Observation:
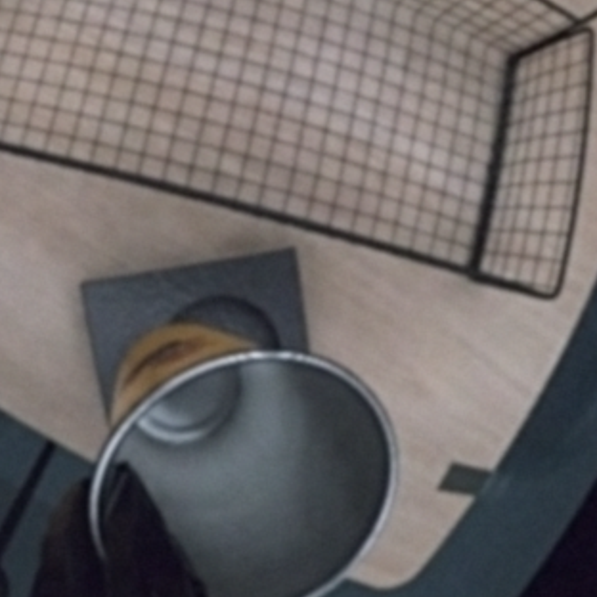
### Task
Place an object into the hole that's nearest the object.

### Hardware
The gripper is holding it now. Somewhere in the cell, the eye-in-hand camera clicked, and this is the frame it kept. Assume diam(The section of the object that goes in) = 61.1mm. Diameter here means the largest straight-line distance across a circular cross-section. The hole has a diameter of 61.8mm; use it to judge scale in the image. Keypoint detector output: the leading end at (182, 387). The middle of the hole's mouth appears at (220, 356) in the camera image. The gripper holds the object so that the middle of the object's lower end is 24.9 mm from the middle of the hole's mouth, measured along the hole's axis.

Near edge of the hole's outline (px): (207, 296)
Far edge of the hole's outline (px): (231, 412)
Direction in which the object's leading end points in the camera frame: [-0.17, -0.04, 0.98]
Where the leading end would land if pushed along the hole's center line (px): (181, 372)
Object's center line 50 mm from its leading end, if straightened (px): (185, 428)
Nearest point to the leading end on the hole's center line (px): (225, 370)

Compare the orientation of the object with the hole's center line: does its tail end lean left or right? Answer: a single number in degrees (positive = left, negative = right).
-8

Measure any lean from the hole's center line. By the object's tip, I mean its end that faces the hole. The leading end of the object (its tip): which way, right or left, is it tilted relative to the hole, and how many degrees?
Left, 8°

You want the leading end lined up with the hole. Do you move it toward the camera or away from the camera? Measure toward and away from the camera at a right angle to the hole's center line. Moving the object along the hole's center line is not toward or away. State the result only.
Toward

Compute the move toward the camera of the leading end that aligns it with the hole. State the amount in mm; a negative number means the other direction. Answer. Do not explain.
3.7
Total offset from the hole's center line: 21.0 mm
